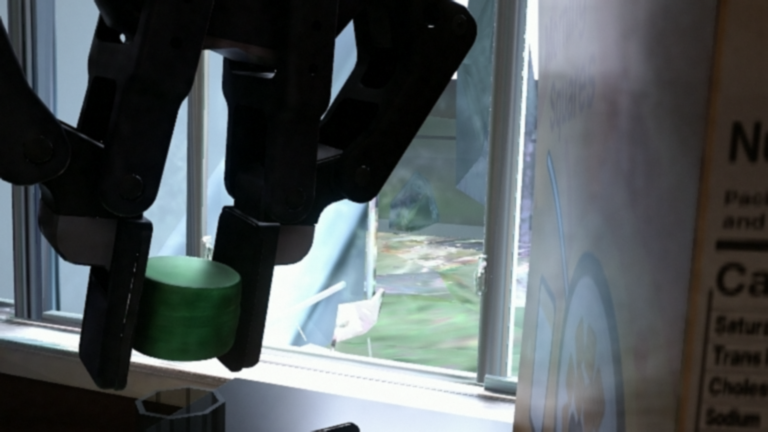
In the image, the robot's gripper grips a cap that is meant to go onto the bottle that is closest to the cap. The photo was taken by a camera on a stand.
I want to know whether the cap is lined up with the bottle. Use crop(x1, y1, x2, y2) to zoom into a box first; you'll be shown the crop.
crop(70, 220, 280, 430)
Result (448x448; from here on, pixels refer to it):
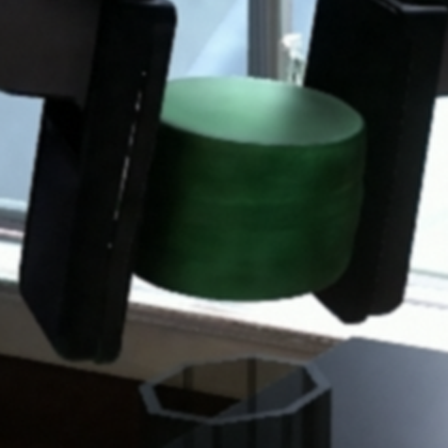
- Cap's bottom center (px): [232, 256]
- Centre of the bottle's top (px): [235, 386]
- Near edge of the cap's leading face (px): [229, 308]
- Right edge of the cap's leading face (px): [349, 264]
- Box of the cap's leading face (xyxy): [109, 213, 348, 307]
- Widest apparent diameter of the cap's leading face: 240 px
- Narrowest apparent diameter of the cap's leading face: 93 px
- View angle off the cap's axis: 66°
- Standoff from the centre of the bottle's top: 15 mm
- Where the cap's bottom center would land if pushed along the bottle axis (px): [231, 386]
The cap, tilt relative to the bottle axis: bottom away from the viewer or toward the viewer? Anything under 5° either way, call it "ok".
Away
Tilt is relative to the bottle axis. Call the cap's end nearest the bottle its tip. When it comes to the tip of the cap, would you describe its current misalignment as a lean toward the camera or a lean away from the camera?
Away
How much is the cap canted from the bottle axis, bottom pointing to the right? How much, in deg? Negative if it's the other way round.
-7
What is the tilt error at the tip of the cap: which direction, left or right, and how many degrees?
Left, 7°
